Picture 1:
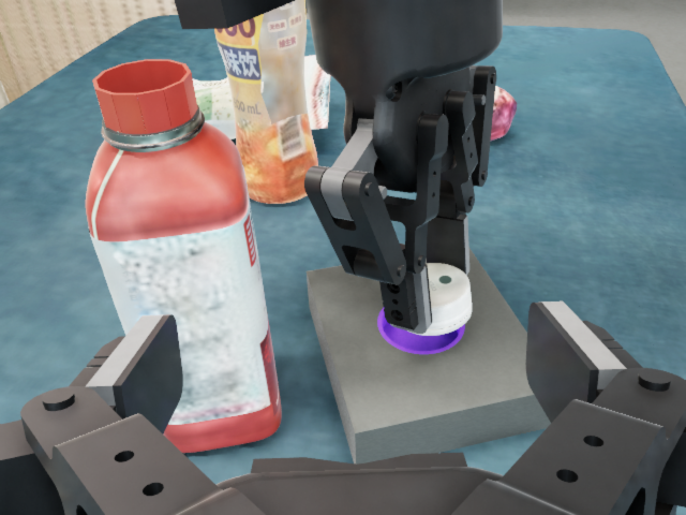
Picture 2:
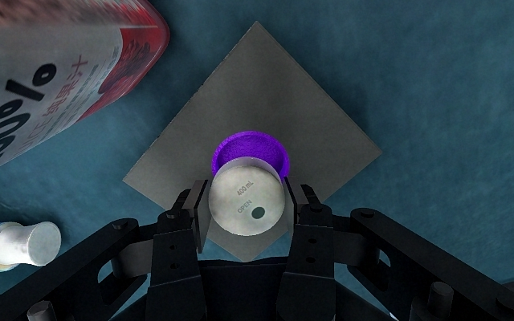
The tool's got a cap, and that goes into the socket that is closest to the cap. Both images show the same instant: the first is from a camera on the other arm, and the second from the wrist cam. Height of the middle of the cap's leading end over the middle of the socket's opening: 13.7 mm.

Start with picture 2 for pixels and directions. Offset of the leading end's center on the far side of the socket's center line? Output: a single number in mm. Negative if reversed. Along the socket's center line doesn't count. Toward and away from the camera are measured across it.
7.5
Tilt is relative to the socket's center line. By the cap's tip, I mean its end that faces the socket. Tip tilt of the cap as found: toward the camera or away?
As found, the tip is tilted 10° away from the camera.
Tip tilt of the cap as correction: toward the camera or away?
As correction, the tip should be tilted 10° toward the camera.
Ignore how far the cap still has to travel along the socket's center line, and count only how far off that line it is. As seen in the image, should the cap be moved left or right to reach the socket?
Right
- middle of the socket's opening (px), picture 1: (420, 322)
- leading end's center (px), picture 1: (432, 311)
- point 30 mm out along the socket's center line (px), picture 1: (423, 280)
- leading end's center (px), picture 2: (247, 190)
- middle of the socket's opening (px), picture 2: (250, 167)
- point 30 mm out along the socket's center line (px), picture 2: (250, 194)
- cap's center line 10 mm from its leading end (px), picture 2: (247, 196)
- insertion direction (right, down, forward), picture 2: [-0.02, -0.44, 0.90]
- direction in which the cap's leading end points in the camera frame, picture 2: [-0.03, -0.28, 0.96]
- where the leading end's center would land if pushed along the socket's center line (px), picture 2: (247, 178)
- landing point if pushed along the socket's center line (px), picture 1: (431, 330)
